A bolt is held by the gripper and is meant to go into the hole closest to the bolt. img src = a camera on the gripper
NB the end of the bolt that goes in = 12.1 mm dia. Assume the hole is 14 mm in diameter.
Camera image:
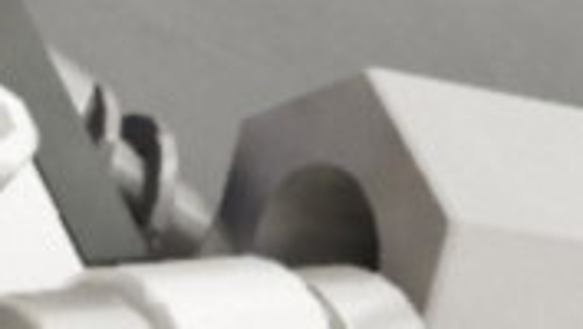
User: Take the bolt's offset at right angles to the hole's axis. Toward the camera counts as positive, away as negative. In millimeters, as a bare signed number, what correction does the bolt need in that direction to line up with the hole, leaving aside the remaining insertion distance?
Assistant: 7.8
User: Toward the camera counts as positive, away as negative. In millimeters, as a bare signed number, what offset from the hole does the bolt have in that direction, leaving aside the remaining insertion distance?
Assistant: -7.8
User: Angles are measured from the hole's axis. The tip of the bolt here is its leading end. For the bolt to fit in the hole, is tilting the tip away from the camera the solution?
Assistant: Yes
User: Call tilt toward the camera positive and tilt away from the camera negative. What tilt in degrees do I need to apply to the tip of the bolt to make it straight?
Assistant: -16.8°
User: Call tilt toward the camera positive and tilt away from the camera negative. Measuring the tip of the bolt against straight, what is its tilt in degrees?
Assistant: +16.8°
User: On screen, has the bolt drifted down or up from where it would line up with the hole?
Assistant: Down
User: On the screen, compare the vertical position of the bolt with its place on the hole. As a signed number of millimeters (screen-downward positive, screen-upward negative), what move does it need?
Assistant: -0.9 mm
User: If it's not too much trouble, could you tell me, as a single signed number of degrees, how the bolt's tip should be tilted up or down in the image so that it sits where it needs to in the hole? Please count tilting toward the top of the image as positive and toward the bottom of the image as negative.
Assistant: +25.6°
